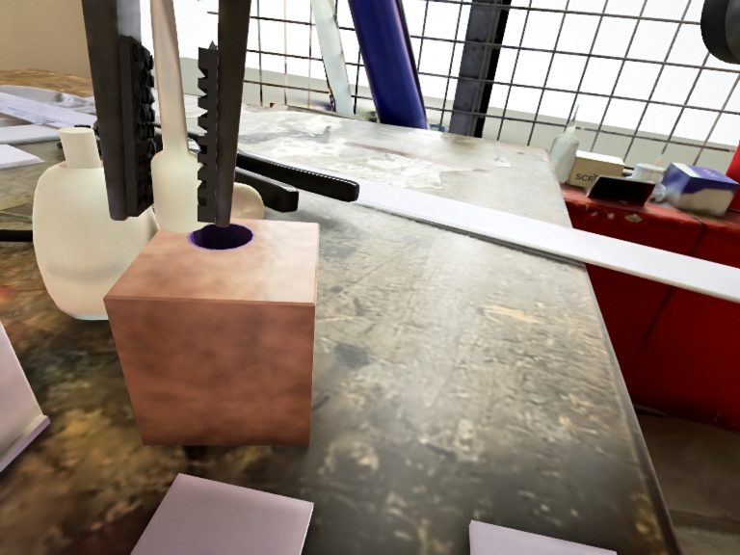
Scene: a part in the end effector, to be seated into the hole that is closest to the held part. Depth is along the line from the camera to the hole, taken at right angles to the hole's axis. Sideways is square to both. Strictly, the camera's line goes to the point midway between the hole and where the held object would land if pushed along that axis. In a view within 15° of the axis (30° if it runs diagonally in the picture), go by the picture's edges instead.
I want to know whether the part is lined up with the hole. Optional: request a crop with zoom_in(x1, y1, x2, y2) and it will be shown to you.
zoom_in(0, 0, 340, 340)
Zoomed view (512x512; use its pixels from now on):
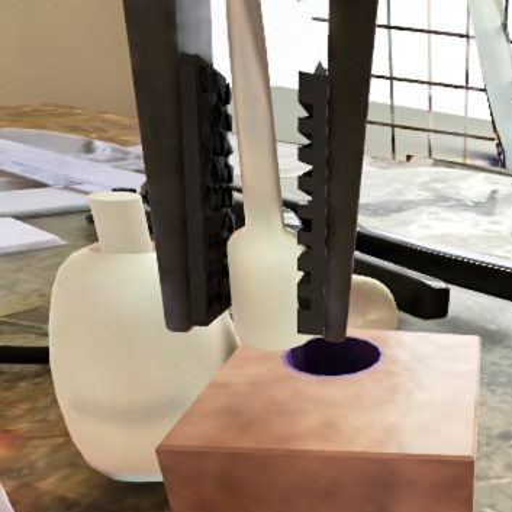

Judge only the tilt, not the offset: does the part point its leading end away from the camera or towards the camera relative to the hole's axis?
Away

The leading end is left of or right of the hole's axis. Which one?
Left

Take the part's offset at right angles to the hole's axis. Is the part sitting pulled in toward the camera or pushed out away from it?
Pulled in toward the camera, 9.5 mm.

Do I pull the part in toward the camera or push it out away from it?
Push it out away from the camera, 9.5 mm.

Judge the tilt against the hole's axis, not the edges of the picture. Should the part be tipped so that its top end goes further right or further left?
left

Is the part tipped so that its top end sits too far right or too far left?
right

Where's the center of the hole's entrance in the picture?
(334, 354)

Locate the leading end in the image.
(275, 326)

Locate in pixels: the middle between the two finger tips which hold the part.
(268, 317)

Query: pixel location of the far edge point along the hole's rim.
(331, 336)

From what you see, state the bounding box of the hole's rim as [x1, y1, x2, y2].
[286, 336, 380, 375]

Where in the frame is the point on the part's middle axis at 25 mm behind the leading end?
(263, 202)

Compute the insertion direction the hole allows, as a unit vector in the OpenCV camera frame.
[-0.10, 0.85, 0.51]

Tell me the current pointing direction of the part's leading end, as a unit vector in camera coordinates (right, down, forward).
[-0.23, 0.70, 0.68]

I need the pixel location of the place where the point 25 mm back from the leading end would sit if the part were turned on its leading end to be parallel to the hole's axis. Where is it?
(256, 188)

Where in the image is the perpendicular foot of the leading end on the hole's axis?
(330, 305)

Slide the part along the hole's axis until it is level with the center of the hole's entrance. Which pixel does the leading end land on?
(283, 379)
